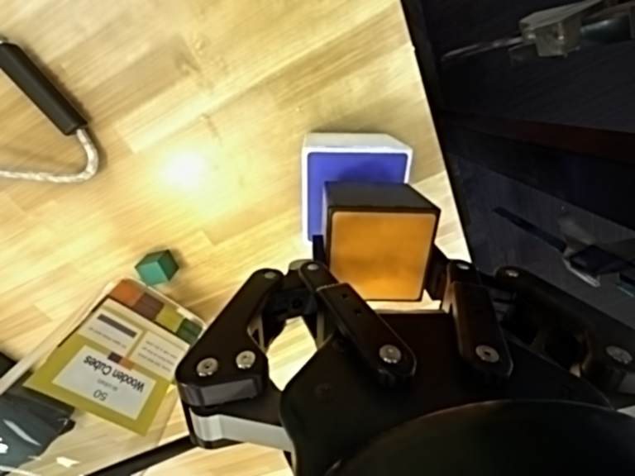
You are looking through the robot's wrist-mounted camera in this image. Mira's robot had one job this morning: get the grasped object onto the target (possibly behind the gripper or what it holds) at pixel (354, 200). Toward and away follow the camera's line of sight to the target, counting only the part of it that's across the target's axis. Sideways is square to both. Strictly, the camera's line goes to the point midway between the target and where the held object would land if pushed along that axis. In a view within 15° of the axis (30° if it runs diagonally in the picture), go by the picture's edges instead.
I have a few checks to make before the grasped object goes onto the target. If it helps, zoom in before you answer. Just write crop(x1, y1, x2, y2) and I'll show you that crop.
crop(240, 120, 440, 320)
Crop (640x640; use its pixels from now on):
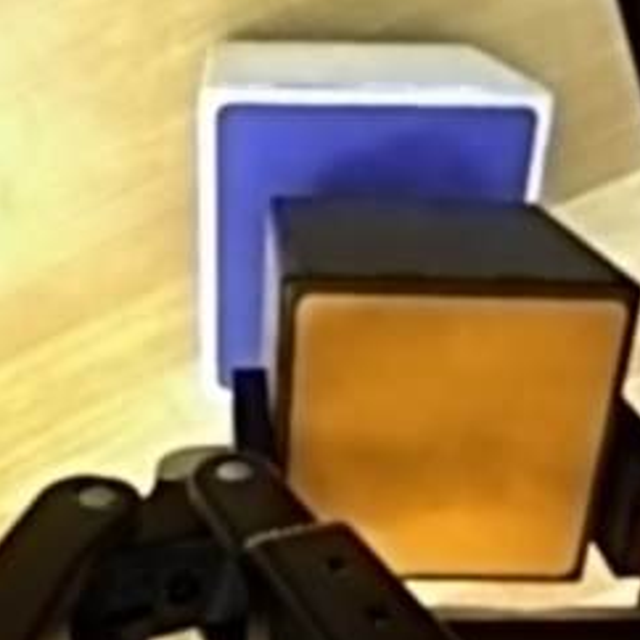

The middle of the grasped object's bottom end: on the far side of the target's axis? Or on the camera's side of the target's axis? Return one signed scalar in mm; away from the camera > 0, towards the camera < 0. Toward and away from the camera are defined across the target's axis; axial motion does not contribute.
11.7

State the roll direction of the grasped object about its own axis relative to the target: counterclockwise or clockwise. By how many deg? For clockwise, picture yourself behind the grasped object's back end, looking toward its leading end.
1° clockwise

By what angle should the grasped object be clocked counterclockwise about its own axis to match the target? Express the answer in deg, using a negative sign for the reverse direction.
1

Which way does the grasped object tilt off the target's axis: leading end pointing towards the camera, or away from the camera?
away

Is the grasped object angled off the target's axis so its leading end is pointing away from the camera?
yes

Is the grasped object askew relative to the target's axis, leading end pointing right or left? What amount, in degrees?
1° left

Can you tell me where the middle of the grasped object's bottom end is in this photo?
(391, 323)

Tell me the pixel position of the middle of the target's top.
(366, 259)

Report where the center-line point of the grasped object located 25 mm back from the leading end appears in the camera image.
(412, 370)

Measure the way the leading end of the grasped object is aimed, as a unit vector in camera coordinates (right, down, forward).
[-0.01, -0.41, 0.91]

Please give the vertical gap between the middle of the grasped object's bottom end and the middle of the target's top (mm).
9.8

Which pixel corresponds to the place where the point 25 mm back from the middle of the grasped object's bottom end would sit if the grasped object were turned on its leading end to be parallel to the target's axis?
(411, 377)

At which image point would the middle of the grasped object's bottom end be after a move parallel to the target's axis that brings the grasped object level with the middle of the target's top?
(384, 305)
